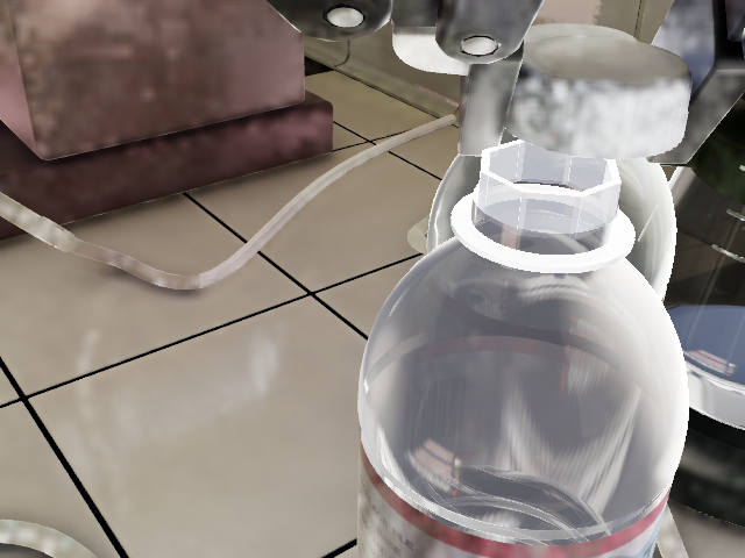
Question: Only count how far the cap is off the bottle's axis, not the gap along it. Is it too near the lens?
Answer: No
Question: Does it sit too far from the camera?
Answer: Yes.
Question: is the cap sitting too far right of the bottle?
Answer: yes
